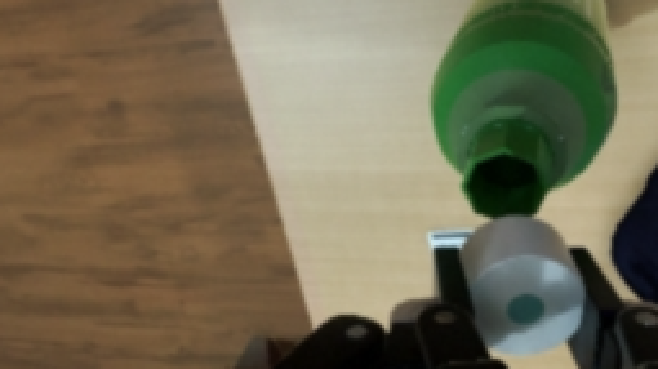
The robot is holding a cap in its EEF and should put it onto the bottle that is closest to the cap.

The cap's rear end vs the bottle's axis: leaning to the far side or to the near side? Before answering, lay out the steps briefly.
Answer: Leading end at (512, 262)
20 mm back along its center line: (525, 308)
If it were straight, that would be at (504, 311)
The difference has a component of 5.9 px to the near side
At about 3.1 px/mm, that's 5.9 / 3.1 = 1.9 mm
Its rear end leans asin(1.9 / 20) = 5° that way, so its leading end points to the far side
Answer: Near side
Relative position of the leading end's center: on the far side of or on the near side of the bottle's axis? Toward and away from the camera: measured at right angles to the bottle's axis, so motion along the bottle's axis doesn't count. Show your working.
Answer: Leading end at (512, 262), bottle at (504, 187)
Gap along the axis ≈ 15.8 mm
Pushed straight on, it lands at (516, 229)
Its miss has a component of 39.6 px to the far side
Scale that way ≈ 2.94 px/mm
Offset = 39.6 / 2.94 = 13.5 mm
Answer: Far side
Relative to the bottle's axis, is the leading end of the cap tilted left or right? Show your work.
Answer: Leading end at (512, 262)
20 mm back along its center line: (525, 308)
If it were straight, that would be at (504, 311)
The difference has a component of 19.4 px right
At about 4.23 px/mm, that's 19.4 / 4.23 = 4.6 mm
Its rear end leans asin(4.6 / 20) = 13° that way, so its leading end points left
Answer: Left
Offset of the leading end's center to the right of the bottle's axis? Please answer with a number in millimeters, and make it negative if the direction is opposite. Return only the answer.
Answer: 5.4
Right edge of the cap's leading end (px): (567, 265)
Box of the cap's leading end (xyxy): [456, 213, 567, 306]
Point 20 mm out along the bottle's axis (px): (496, 227)
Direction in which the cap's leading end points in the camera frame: [0.02, -0.46, 0.89]
